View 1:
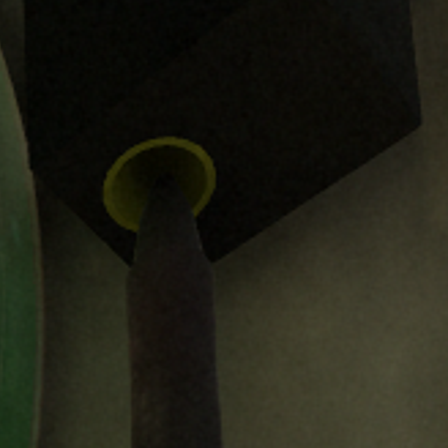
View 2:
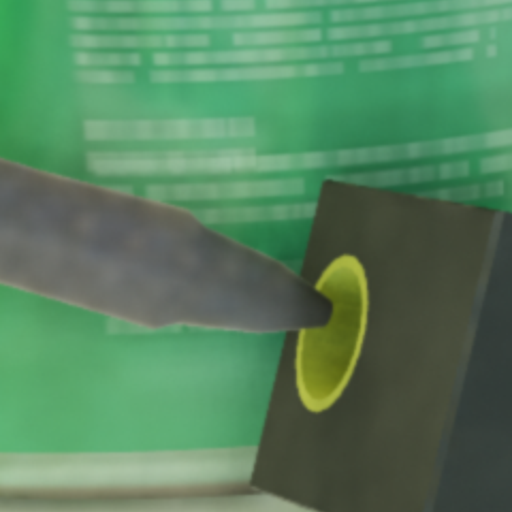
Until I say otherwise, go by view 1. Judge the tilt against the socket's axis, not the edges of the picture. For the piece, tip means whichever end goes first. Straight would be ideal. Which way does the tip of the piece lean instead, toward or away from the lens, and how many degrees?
Away from the lens, 2.0°

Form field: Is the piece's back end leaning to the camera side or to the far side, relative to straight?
The back end leans 2.0° to the camera side.

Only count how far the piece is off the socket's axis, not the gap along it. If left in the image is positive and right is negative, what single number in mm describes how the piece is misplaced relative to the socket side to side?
-1 mm

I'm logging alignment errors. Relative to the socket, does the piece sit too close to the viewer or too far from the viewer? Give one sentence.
It sits too close to the viewer.

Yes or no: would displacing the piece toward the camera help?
No
